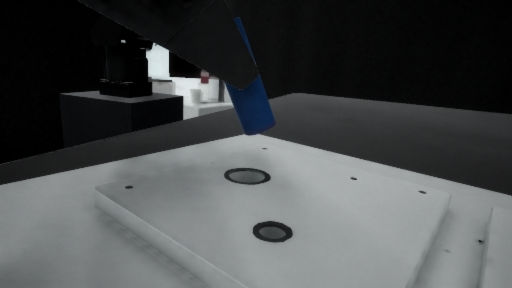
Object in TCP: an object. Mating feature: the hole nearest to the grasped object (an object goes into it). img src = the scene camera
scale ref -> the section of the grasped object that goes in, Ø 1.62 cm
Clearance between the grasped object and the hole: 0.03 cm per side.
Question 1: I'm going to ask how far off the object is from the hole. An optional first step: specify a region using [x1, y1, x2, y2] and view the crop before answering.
[200, 50, 350, 200]
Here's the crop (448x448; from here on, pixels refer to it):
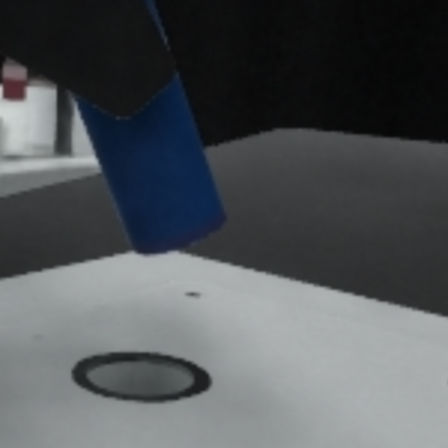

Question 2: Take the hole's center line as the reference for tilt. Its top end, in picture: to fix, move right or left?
right

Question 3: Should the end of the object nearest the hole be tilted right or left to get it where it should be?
left

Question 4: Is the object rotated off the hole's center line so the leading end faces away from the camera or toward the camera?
Away

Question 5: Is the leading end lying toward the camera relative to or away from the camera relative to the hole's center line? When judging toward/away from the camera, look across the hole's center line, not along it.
Away

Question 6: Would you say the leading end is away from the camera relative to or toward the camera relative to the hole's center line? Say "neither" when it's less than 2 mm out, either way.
Away
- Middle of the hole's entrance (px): (140, 375)
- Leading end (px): (179, 235)
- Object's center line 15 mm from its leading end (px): (148, 147)
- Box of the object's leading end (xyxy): [132, 214, 227, 257]
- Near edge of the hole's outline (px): (137, 395)
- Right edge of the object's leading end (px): (227, 219)
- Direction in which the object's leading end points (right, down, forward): [0.32, 0.89, 0.32]
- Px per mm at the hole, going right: 6.3
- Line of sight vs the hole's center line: 69 degrees
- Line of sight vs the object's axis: 74 degrees
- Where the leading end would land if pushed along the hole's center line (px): (170, 360)
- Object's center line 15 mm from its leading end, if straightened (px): (186, 141)
